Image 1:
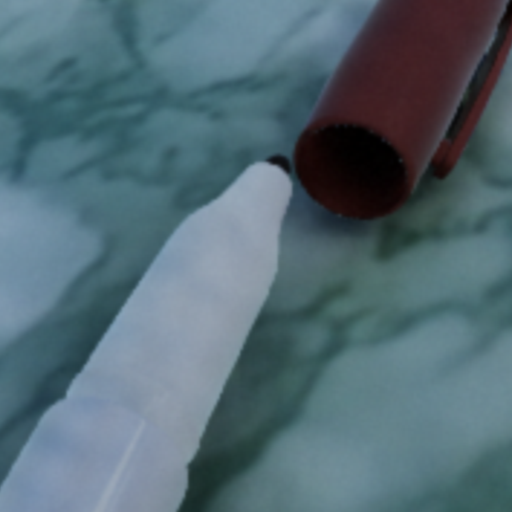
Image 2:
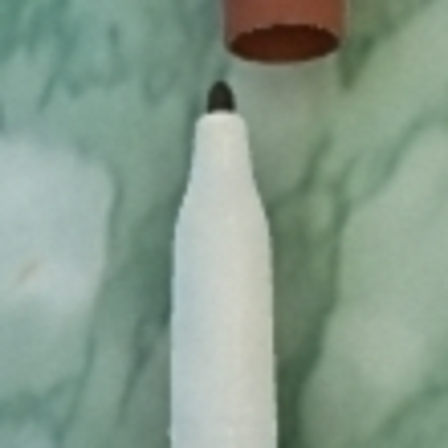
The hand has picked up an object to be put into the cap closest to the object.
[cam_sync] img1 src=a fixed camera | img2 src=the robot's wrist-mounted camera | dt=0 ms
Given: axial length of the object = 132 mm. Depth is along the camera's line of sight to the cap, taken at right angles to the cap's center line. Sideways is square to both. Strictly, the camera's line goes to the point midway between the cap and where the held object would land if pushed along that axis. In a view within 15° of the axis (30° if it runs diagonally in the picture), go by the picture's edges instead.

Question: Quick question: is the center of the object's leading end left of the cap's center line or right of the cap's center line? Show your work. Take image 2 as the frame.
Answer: Leading end at (220, 81), cap at (284, 44)
Gap along the axis ≈ 3.1 mm
Pushed straight in, it lands at (220, 44)
Its miss has a component of 64.0 px left
Scale that way ≈ 11.75 px/mm
Offset = 64.0 / 11.75 = 5.4 mm
So: left
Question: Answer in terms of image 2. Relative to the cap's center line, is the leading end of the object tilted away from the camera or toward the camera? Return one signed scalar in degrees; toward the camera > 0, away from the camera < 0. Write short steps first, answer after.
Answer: If it were straight, the object would be seen about 72° from end-on
It's seen about 69° from end-on
Its tail end leans 72 - 69 = 3° toward the camera, so its leading end points away from the camera
So: -3
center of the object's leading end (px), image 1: (283, 159)
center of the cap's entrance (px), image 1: (351, 171)
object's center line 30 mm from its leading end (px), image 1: (130, 423)
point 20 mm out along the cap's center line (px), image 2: (286, 279)
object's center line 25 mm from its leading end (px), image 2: (222, 372)
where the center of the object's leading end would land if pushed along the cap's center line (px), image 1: (295, 138)
